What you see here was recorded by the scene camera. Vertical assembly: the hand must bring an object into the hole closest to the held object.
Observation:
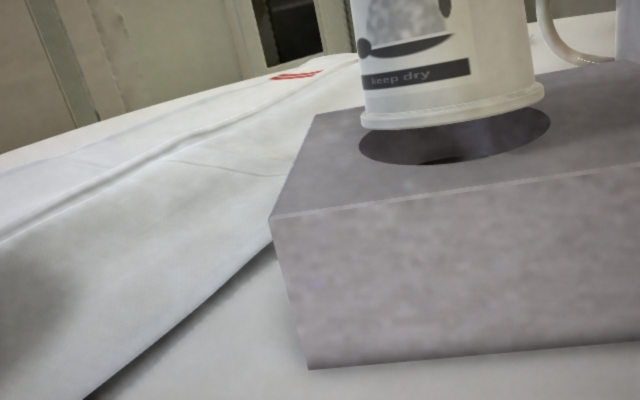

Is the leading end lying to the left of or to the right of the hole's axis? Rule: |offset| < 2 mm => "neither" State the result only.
neither
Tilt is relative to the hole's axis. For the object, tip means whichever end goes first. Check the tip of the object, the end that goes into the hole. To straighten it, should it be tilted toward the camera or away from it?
Away from it
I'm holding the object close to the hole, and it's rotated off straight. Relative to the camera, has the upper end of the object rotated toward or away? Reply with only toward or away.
away
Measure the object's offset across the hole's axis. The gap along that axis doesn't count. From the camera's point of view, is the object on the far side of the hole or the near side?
The near side
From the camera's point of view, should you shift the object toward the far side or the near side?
The far side
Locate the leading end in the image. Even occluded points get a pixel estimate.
(448, 110)
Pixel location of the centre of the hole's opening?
(449, 130)
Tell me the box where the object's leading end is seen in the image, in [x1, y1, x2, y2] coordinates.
[362, 92, 544, 130]
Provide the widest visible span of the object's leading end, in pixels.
185 px
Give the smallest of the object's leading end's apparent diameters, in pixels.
24 px
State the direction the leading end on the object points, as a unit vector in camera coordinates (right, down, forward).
[0.19, 0.95, 0.25]
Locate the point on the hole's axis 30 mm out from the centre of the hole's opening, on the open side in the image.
(436, 14)
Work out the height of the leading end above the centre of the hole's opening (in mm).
6.3 mm
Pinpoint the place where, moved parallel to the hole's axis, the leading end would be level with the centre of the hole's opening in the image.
(451, 133)
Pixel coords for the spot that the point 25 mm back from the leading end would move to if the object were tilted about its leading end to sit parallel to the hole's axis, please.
(437, 9)
